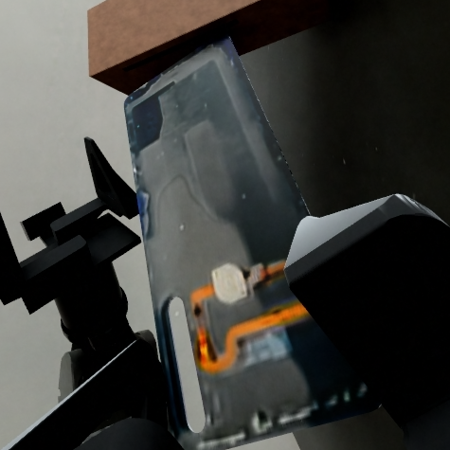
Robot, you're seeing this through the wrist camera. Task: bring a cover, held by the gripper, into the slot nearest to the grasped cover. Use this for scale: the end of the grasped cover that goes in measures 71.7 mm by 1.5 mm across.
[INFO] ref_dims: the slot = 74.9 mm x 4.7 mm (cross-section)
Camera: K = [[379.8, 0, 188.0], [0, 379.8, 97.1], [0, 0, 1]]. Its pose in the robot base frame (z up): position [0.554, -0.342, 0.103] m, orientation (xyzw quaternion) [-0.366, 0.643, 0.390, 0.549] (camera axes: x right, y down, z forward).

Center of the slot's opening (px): (177, 47)
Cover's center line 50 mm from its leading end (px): (192, 135)
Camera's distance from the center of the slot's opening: 21.4 cm
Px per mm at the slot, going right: 1.8
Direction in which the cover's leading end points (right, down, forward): [-0.23, -0.71, 0.67]
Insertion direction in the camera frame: [-0.13, -0.90, 0.42]
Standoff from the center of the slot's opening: 9.7 mm
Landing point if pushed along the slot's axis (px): (169, 51)
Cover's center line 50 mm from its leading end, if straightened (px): (182, 152)
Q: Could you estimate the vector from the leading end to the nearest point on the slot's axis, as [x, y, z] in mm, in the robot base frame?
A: [0.0, -3.0, -4.2]
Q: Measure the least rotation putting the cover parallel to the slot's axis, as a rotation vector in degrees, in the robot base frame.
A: [0, 5, -18]
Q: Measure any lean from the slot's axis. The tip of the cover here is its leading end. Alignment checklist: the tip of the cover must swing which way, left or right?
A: right
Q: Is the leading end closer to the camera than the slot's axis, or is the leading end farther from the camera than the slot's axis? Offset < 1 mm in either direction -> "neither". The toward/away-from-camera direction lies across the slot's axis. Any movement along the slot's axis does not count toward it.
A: Farther
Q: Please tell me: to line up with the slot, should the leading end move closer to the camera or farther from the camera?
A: Closer
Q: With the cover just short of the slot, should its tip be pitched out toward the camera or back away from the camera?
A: Out toward the camera
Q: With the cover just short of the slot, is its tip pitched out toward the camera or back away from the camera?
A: Back away from the camera
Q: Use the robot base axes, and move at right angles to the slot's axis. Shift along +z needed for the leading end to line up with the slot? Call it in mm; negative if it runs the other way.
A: -4.2
